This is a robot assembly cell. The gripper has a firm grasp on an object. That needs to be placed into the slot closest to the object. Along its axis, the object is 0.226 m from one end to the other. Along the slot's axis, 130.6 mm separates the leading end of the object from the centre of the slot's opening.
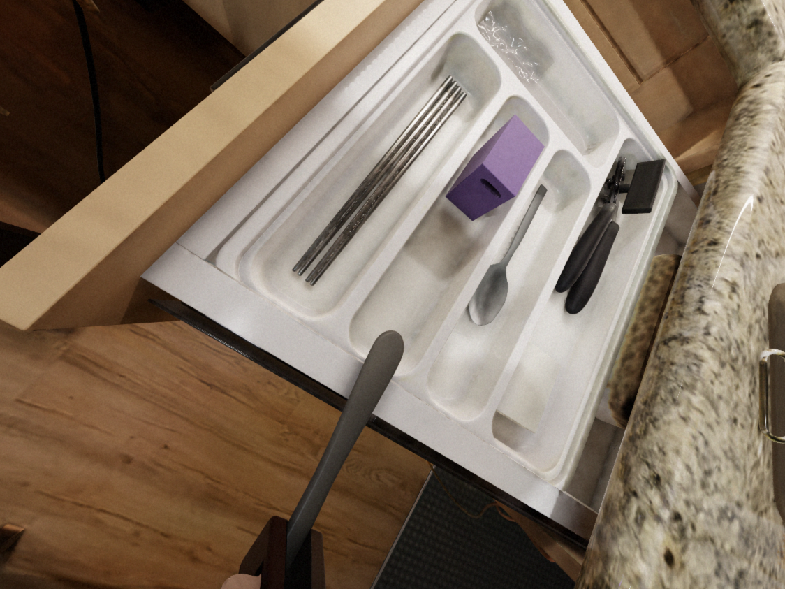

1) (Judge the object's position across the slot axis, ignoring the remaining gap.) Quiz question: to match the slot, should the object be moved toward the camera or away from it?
Away from it

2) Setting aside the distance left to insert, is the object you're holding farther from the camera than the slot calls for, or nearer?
Nearer

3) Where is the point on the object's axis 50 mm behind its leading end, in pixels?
(355, 412)

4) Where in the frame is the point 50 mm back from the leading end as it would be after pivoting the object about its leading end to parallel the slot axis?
(350, 407)

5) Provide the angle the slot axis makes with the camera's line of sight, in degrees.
48 deg

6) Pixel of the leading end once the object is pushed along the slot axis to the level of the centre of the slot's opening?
(490, 184)

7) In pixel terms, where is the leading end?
(397, 332)

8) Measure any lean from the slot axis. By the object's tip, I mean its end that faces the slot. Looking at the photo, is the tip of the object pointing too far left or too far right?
It's pointing too far left.

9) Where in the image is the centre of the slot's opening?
(490, 188)

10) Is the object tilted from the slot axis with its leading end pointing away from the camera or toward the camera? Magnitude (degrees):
Away, 12 deg

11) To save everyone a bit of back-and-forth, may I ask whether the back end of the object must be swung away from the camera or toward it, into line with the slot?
Away
